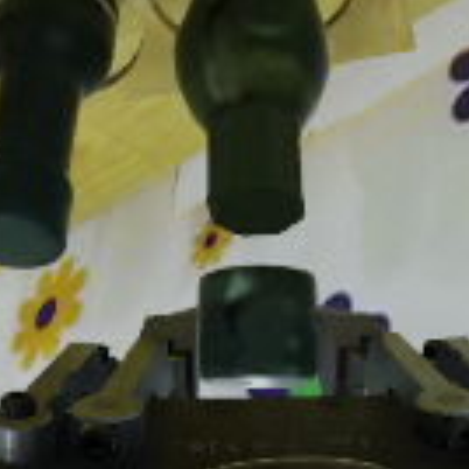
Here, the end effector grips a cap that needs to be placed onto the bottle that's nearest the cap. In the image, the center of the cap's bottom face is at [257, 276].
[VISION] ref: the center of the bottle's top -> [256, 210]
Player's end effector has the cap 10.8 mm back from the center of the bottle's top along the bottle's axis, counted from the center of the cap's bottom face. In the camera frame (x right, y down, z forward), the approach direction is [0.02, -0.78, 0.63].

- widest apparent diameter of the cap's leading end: 116 px
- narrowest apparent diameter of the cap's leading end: 28 px
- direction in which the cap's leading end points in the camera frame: [0.01, -0.92, 0.40]
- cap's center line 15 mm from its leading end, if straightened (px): [258, 326]
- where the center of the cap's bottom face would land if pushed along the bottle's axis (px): [256, 241]
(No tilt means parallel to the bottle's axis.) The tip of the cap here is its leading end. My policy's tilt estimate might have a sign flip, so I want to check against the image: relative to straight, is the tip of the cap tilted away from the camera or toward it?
The tip is tilted toward the camera.
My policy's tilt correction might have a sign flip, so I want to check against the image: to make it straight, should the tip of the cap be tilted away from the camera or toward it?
The tip should be tilted away from the camera.
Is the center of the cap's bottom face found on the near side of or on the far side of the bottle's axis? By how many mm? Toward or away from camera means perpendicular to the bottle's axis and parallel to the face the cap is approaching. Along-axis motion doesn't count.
far side, 15.4 mm
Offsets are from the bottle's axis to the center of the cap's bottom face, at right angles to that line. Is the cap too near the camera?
No
